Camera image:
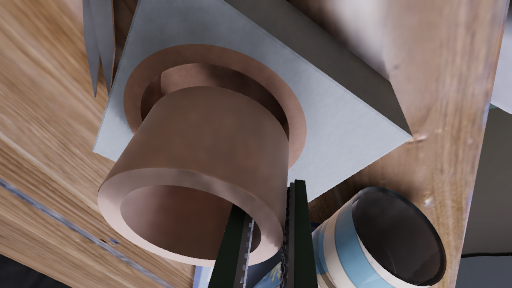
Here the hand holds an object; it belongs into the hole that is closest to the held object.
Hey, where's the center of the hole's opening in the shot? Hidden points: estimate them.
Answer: [214, 131]

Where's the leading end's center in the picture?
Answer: [217, 146]

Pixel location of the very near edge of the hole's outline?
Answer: [234, 69]

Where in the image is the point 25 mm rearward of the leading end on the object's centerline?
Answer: [206, 182]

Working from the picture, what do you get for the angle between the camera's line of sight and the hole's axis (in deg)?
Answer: 45

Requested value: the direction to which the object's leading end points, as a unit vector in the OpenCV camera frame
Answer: [0.13, -0.69, 0.71]

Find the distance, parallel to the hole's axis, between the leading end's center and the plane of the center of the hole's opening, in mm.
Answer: 4 mm

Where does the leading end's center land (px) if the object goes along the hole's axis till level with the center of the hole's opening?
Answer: [219, 141]

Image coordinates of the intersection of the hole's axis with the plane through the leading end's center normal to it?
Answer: [212, 136]

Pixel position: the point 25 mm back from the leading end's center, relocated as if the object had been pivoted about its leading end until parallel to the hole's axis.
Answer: [206, 182]

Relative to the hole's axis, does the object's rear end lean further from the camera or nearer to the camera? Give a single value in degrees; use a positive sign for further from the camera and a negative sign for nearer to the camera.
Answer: 0

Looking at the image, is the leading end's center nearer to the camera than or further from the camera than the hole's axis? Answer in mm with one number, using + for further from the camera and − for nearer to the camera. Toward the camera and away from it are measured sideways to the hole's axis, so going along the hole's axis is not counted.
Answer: 6

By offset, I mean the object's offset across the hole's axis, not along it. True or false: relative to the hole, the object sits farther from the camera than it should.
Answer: True
